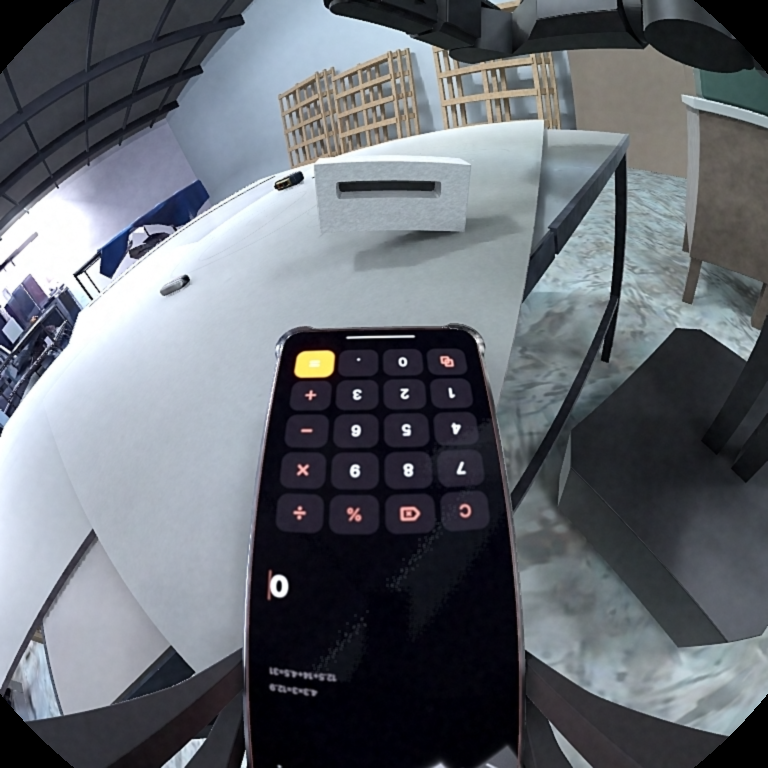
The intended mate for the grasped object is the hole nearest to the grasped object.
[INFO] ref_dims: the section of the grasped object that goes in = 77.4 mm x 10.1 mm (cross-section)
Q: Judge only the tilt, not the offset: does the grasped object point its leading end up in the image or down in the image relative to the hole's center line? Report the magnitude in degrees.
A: Up, 11°

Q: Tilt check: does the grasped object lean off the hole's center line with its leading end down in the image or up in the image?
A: Up

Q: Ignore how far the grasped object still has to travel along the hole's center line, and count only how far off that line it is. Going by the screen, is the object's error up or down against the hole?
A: The error is down on the screen.

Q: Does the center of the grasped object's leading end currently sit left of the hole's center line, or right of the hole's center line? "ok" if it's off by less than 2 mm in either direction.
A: Left

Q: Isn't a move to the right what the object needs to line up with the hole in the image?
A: Yes

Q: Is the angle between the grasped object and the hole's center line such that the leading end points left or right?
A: Right

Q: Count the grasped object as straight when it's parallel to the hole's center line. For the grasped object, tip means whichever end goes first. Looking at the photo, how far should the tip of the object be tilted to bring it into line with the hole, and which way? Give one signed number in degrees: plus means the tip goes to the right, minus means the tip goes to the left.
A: -2°

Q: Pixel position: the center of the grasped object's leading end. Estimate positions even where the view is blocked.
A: x=379, y=330

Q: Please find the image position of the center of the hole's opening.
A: x=389, y=189

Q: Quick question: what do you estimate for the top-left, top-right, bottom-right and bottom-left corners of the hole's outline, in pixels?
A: x=335, y=182, x=441, y=181, x=440, y=198, x=336, y=199

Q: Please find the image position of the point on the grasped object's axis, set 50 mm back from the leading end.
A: x=380, y=454

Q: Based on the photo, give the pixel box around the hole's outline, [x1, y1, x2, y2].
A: [335, 181, 441, 199]

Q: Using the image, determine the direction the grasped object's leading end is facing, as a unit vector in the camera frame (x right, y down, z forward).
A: [-0.01, -0.83, 0.55]

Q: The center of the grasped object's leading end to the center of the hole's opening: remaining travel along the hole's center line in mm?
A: Unclear from nearly end-on: about 157 to 185 mm. A side view would settle it.

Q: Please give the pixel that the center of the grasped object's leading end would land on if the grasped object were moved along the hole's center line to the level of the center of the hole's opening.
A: x=371, y=210
